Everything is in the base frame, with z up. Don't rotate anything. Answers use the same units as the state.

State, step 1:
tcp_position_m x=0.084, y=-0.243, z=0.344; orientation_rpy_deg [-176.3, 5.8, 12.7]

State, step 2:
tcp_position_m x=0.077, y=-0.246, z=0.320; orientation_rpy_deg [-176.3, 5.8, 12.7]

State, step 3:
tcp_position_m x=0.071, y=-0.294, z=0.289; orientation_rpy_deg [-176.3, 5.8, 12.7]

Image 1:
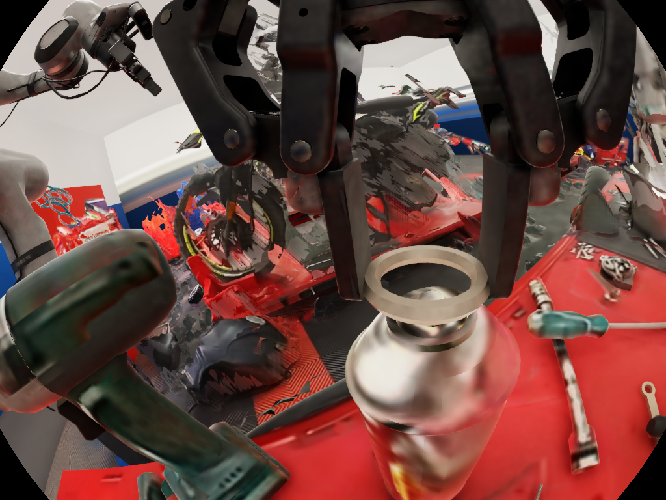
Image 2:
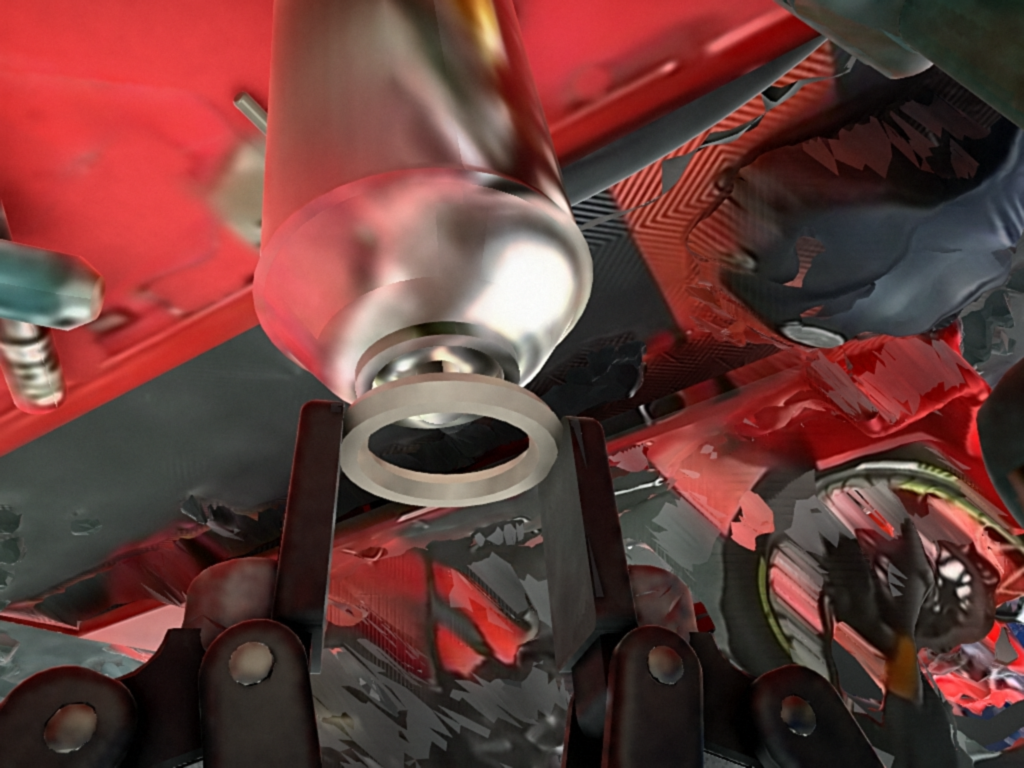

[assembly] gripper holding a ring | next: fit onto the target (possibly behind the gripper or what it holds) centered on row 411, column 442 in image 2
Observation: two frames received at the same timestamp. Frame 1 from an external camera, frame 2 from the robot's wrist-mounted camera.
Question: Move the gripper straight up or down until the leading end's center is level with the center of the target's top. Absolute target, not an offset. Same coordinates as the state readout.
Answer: x=0.071, y=-0.294, z=0.286
